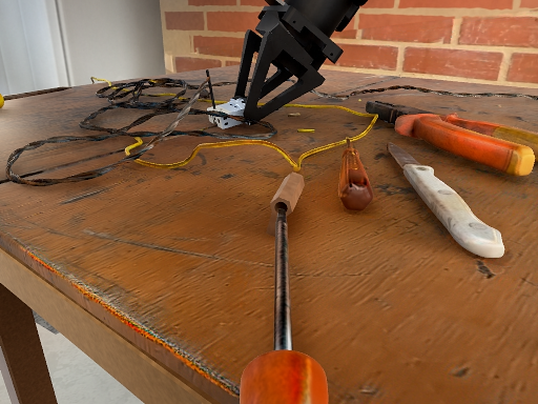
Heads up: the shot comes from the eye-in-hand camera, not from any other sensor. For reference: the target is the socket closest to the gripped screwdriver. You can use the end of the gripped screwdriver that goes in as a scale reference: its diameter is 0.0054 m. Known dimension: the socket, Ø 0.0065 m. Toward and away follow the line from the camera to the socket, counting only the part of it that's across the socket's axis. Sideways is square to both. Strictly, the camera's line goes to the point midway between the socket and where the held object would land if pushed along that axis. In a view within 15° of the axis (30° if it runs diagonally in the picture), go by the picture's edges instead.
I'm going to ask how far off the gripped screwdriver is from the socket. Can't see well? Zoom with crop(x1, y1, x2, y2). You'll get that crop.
crop(240, 160, 350, 270)
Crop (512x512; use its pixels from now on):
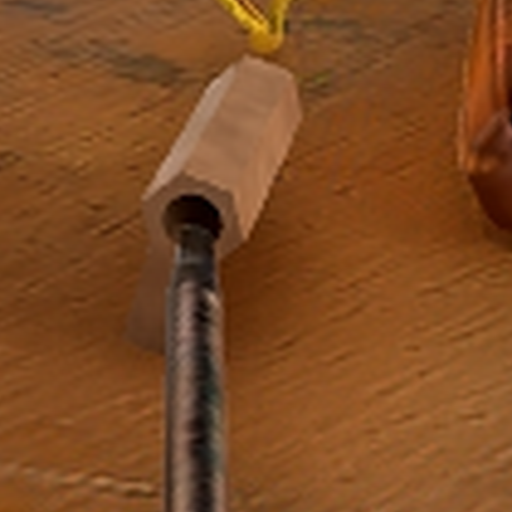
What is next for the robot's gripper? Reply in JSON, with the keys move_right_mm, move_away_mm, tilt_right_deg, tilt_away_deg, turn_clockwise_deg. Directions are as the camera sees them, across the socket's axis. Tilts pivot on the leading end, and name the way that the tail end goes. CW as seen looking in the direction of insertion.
{"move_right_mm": -0.3, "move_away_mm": -0.1, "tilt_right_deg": -11, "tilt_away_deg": 6, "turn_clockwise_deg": 0}
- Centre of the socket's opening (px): (192, 222)
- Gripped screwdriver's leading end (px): (193, 228)
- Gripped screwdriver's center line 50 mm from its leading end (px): (197, 473)
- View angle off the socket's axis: 27.2°
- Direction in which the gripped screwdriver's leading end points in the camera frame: [0.02, -0.38, 0.92]
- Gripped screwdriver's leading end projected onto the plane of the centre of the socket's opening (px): (195, 224)
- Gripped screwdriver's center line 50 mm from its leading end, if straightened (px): (64, 475)
